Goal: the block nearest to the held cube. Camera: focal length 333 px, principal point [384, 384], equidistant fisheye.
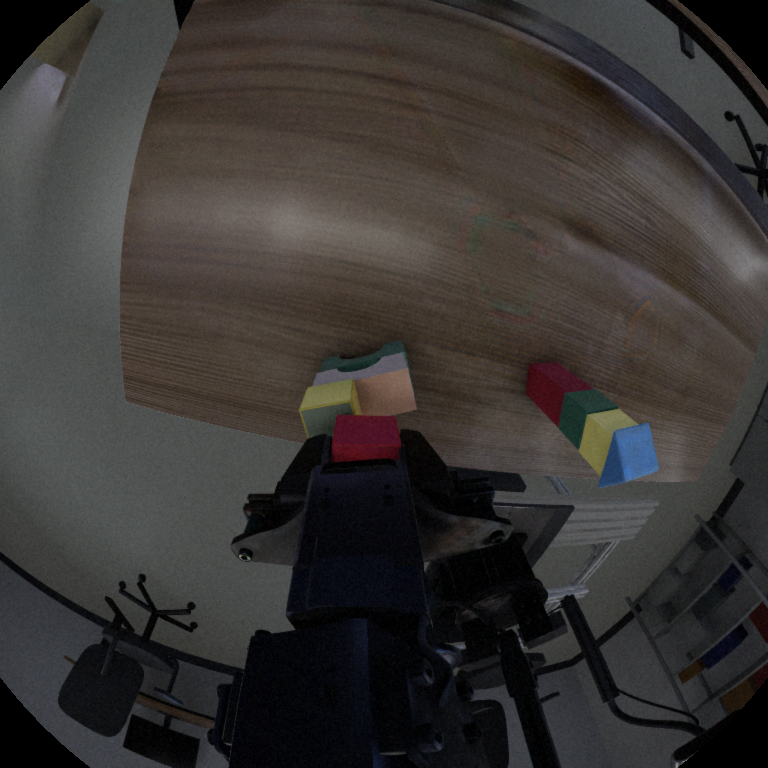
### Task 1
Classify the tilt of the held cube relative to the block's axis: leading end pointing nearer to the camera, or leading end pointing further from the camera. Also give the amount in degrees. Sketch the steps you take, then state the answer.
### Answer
Leading end at [365, 438]
10 mm back along its center line: [365, 448]
If it were straight, that would be at [365, 449]
The difference has a component of 0.5 px nearer to the camera
At about 1.64 px/mm, that's 0.5 / 1.64 = 0.3 mm
Its tail end leans asin(0.3 / 10) = 2° that way, so its leading end points further from the camera
Answer: further, 2°

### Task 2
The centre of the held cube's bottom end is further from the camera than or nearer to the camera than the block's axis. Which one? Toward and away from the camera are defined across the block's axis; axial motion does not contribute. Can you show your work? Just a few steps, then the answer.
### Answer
Leading end at [365, 438], block at [331, 429]
Gap along the axis ≈ 5.2 mm
Pushed straight on, it lands at [365, 433]
Its miss has a component of 1.7 px further from the camera
Scale that way ≈ 1.58 px/mm
Offset = 1.7 / 1.58 = 1.1 mm
Answer: further

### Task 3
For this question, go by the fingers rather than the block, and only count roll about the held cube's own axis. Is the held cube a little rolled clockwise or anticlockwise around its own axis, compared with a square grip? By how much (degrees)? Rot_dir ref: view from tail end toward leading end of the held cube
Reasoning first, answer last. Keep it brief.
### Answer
Across its leading end, its midline runs from [337, 437] to [394, 439]
Square in the fingers, that would run from [337, 440] to [394, 436]
So it's rolled about 6° clockwise
Answer: clockwise, 6°

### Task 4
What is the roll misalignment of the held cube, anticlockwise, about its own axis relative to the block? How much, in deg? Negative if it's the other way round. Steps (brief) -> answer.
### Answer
Across its leading end, its midline runs from [337, 437] to [394, 439]
Matched to the block, that would run from [337, 443] to [394, 433]
So it's rolled about 13° clockwise
Answer: -13

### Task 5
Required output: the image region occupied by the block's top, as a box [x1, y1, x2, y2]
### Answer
[297, 399, 363, 455]

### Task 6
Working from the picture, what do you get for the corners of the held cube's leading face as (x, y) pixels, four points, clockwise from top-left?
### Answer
[336, 413], [396, 415], [392, 461], [337, 460]

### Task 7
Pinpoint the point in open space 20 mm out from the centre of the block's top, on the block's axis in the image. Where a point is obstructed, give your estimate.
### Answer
[327, 449]

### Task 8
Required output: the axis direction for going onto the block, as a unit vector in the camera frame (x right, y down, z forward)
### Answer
[-0.05, -0.39, 0.92]

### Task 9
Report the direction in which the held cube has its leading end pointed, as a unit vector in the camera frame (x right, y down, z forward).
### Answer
[-0.05, -0.36, 0.93]
